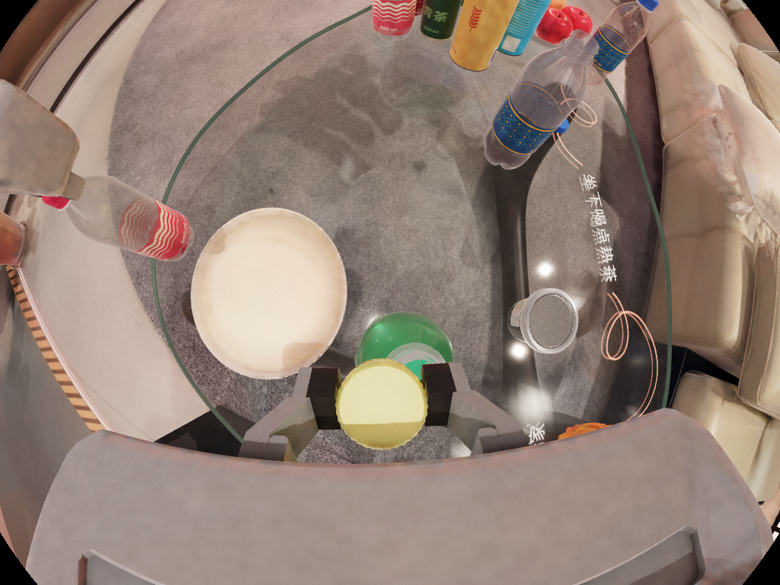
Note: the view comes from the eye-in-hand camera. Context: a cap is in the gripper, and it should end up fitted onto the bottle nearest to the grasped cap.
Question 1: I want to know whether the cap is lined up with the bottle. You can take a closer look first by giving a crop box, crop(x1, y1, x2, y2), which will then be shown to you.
crop(290, 320, 520, 550)
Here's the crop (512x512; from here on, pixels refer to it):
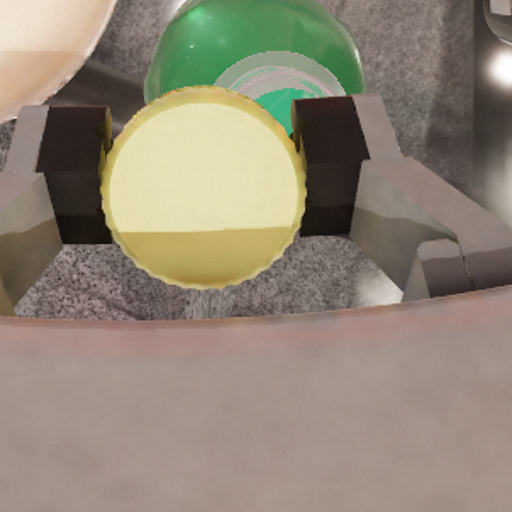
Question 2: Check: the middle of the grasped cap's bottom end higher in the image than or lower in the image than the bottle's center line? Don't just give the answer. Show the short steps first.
Leading end at (203, 175), bottle at (287, 143)
Gap along the axis ≈ 14.5 mm
Pushed straight on, it lands at (202, 155)
Its miss has a component of 10.7 px down in the image
Scale that way ≈ 5.05 px/mm
Offset = 10.7 / 5.05 = 2.1 mm
=> lower
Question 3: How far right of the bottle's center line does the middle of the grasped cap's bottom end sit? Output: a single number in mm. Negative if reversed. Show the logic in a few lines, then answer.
Leading end at (203, 175), bottle at (287, 143)
Gap along the axis ≈ 14.5 mm
Pushed straight on, it lands at (202, 155)
Its miss has a component of 85.3 px left
Scale that way ≈ 5.24 px/mm
Offset = 85.3 / 5.24 = 16.3 mm
=> -16.3
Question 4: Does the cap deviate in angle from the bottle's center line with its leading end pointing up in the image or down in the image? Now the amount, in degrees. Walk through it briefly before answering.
Leading end at (203, 175)
10 mm back along its center line: (203, 185)
If it were straight, that would be at (204, 191)
The difference has a component of 6.6 px up in the image
At about 6.04 px/mm, that's 6.6 / 6.04 = 1.1 mm
Its rear end leans asin(1.1 / 10) = 6° that way, so its leading end points down in the image
=> 6° down
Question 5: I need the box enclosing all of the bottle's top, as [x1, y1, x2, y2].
[221, 78, 352, 206]
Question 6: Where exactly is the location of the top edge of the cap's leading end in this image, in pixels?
(203, 85)
